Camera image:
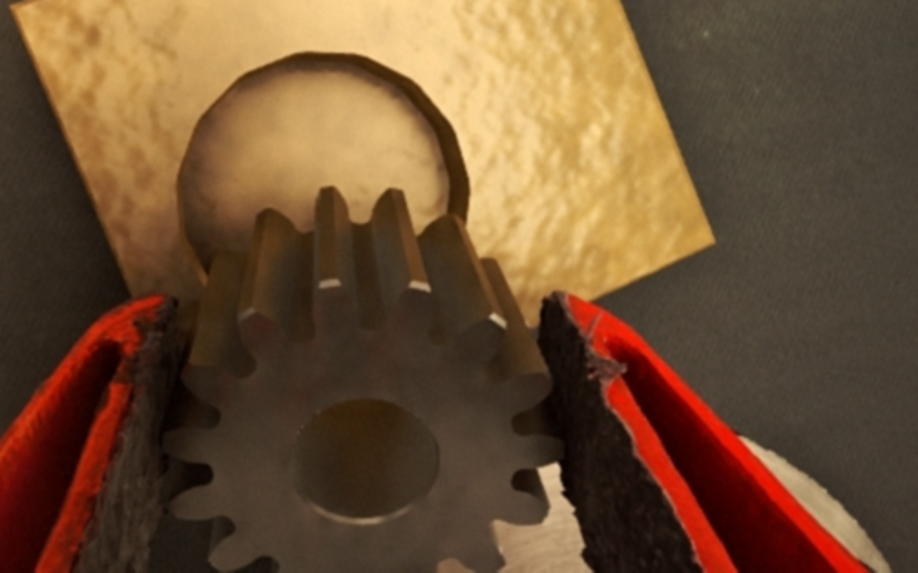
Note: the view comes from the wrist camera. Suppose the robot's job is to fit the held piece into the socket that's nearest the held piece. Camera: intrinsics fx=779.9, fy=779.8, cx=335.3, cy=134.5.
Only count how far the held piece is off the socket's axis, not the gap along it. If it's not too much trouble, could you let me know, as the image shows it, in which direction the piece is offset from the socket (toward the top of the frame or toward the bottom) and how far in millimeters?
Toward the bottom of the frame, 17.1 mm

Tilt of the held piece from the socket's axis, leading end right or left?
right

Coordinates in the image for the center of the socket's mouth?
[326, 198]

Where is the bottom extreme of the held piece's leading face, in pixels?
[351, 460]

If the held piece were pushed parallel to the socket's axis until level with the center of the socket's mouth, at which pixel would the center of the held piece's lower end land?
[342, 314]

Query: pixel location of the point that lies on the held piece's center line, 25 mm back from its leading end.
[363, 460]

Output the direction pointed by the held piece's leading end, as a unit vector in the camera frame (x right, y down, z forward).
[-0.02, -0.30, 0.95]

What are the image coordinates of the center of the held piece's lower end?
[353, 330]

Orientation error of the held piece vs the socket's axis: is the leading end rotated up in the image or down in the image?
up

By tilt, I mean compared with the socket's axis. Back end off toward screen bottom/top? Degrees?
Toward screen bottom, 19°

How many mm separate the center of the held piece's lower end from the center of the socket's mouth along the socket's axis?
Can't tell exactly when looking along the axis: probably 5 to 17 mm. A look from the side would help.
